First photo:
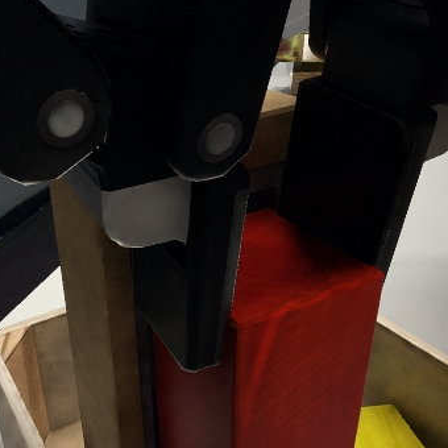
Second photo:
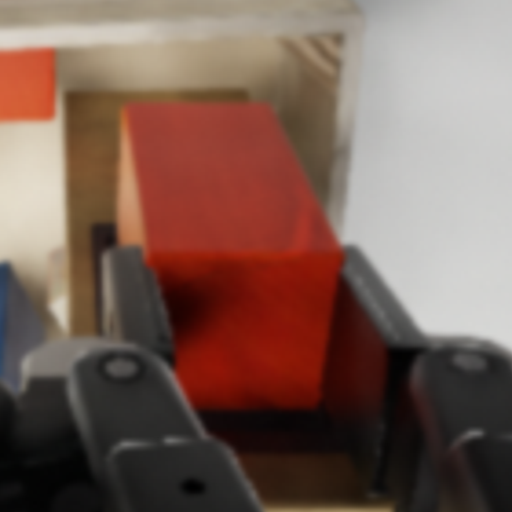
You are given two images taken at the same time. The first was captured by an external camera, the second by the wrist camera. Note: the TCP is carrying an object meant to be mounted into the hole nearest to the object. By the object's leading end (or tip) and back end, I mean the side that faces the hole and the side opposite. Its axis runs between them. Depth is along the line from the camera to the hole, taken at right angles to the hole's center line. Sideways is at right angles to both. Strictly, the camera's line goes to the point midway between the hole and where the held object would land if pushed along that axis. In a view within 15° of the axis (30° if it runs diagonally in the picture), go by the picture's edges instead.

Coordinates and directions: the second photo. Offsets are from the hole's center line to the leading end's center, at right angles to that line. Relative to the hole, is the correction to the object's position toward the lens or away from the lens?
Toward the lens
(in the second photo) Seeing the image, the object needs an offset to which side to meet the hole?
The left
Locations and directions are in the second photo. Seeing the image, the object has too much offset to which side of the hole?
The right
